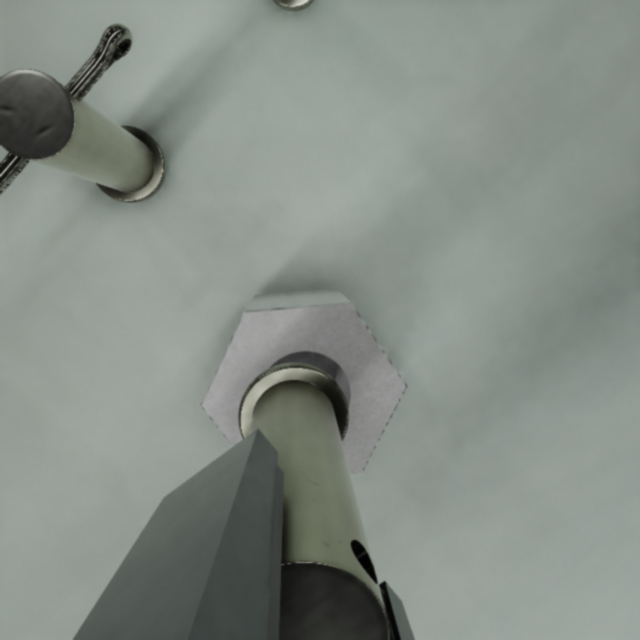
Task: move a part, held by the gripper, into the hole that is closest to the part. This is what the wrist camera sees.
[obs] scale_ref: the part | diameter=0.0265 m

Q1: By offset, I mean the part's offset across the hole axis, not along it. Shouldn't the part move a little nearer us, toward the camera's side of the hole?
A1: No
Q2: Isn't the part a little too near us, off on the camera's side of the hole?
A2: Yes
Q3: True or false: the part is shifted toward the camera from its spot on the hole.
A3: True
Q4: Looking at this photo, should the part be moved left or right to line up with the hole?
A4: It should be moved right.
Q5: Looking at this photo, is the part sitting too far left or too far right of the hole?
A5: It's sitting too far left.
